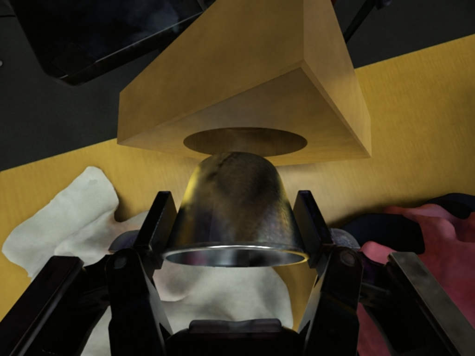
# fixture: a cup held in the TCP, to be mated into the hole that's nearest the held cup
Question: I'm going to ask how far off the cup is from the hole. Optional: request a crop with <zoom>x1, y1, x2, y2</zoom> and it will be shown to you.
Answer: <zoom>100, 20, 370, 290</zoom>
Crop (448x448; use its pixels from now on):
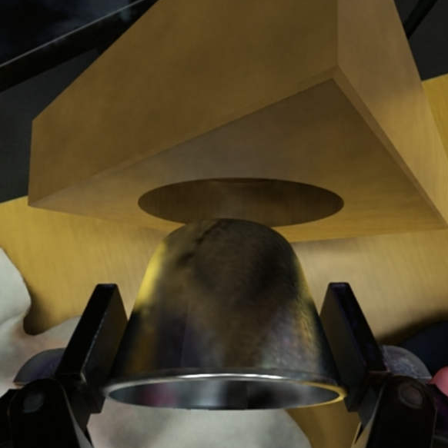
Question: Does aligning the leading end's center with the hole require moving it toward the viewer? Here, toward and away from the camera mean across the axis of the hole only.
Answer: Yes
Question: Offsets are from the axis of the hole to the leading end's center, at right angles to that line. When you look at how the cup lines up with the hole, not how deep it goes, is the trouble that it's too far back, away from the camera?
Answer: Yes
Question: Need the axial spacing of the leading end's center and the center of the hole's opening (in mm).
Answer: 14.3
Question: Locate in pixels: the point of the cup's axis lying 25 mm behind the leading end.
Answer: (224, 312)
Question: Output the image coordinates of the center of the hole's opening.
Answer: (239, 211)
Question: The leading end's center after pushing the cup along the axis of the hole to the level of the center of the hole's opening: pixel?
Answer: (225, 224)
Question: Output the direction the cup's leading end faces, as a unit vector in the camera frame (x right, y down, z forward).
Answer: [0.00, -0.86, 0.51]
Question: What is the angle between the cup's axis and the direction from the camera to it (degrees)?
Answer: 58
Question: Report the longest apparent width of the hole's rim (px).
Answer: 206
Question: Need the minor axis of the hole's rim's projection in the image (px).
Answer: 50
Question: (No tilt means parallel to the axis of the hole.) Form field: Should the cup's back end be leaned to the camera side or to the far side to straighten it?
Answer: The back end should be leaned 27° to the far side.
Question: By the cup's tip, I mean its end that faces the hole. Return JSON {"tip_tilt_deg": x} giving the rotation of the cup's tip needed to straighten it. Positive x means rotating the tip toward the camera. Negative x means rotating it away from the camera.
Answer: {"tip_tilt_deg": 27}
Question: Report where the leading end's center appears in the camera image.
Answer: (225, 257)
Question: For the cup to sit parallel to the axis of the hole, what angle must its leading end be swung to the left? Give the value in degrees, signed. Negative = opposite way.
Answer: -1
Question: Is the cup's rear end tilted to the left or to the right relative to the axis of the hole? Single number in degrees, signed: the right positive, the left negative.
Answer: +1
